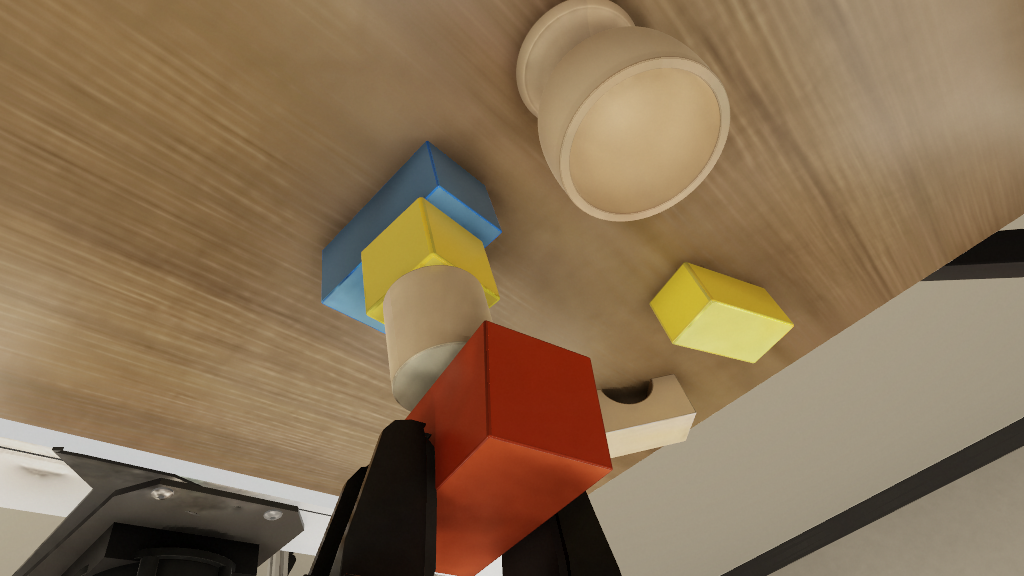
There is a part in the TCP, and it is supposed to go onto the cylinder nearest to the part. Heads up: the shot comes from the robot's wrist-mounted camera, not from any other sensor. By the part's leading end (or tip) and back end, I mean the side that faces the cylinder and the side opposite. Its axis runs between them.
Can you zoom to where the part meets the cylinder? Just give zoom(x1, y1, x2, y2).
zoom(310, 230, 640, 560)
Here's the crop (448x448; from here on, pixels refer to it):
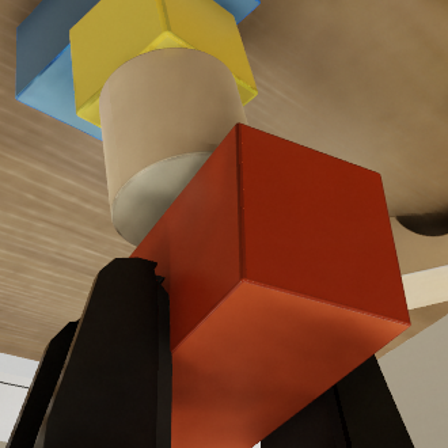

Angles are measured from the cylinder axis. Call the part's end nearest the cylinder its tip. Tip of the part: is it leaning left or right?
Right.

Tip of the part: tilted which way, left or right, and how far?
10° to the right

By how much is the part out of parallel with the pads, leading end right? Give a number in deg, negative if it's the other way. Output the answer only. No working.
0

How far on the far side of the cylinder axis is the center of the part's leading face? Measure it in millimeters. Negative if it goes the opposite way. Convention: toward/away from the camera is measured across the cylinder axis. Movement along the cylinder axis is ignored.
5.1

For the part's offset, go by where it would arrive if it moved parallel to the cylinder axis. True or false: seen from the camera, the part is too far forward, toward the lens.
False

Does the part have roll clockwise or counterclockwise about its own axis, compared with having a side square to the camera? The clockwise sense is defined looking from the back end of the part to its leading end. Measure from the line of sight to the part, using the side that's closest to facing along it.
Clockwise

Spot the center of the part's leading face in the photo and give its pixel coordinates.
[225, 243]

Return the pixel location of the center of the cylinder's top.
[190, 207]

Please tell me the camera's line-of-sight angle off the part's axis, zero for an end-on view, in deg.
55

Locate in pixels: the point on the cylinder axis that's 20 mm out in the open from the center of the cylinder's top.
[208, 298]

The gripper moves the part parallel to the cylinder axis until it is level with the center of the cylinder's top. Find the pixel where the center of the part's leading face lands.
[219, 216]

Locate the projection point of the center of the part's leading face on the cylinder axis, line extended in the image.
[195, 234]
